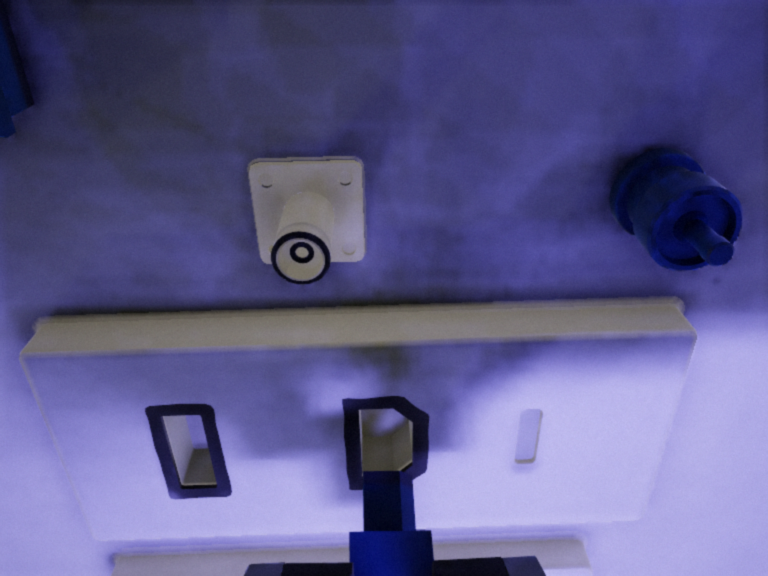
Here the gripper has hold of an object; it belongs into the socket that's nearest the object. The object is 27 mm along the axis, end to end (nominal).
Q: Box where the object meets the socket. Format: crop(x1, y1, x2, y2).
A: crop(290, 336, 530, 576)
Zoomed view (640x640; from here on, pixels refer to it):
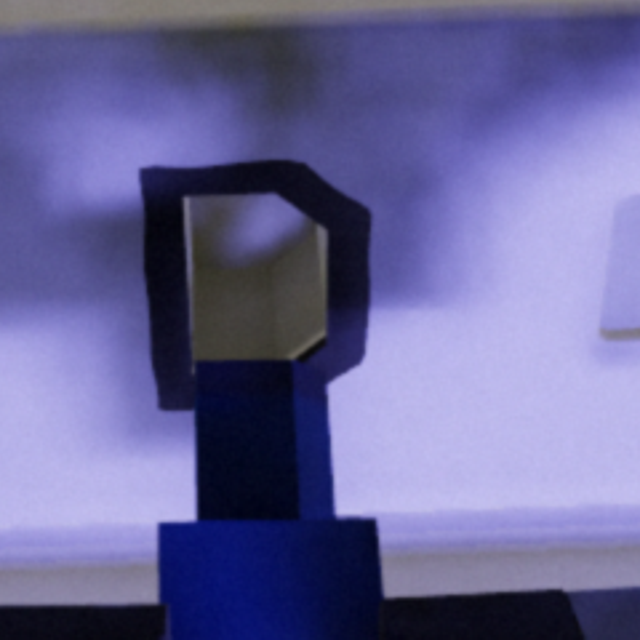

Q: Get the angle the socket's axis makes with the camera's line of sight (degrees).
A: 45 degrees

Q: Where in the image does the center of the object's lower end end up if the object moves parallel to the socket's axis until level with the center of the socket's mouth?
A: (257, 289)

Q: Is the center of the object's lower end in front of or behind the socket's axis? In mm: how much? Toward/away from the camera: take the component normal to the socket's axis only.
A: in front, 0.2 mm

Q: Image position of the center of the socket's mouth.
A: (257, 291)

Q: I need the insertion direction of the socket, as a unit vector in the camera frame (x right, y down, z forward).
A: [-0.03, -0.51, 0.86]

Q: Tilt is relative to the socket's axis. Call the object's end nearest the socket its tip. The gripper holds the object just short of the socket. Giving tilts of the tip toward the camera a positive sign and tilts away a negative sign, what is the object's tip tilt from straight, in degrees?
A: +19°

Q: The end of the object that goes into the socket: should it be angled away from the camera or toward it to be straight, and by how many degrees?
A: Away from the camera, 19°

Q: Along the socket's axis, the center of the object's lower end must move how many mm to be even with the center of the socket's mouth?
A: 10.8 mm

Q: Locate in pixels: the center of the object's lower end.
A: (262, 410)

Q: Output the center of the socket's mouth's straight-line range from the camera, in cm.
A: 11.9 cm

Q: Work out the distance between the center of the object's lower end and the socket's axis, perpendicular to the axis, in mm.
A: 0.2 mm
